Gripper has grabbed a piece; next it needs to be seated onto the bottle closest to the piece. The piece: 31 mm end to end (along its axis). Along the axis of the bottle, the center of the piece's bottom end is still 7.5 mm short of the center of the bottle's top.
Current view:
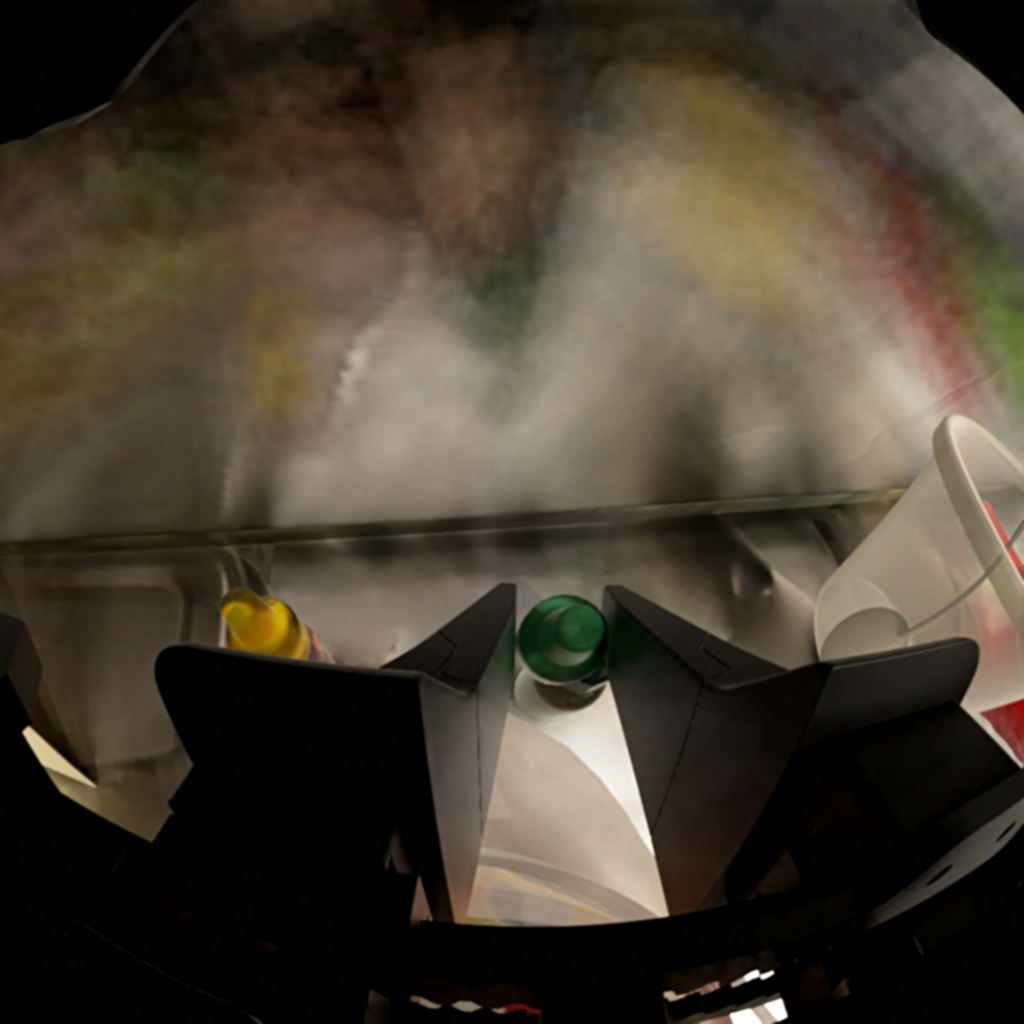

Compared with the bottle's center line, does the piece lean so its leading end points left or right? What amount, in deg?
Right, 8°
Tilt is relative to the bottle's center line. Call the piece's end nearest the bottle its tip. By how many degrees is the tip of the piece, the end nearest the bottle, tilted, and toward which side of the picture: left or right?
8° to the right
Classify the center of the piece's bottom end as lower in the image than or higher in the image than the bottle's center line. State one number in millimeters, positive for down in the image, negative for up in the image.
-1.1
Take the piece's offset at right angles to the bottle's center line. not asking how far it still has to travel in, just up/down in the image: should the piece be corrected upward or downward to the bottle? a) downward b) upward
a
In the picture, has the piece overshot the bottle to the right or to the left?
It has overshot to the left.
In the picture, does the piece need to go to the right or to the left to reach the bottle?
It needs to go to the right.
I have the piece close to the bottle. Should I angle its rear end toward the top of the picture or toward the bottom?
Top
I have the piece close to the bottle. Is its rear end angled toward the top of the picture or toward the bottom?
Bottom
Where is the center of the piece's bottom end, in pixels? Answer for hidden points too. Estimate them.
(557, 643)
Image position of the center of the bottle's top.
(591, 656)
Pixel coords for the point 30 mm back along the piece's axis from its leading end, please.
(571, 625)
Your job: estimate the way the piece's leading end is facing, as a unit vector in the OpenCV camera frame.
[0.01, 0.38, 0.92]
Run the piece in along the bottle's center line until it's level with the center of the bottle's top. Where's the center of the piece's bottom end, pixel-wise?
(550, 652)
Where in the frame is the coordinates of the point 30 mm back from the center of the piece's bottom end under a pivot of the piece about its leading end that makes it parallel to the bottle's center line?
(592, 595)
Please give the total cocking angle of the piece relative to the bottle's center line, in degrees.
14°
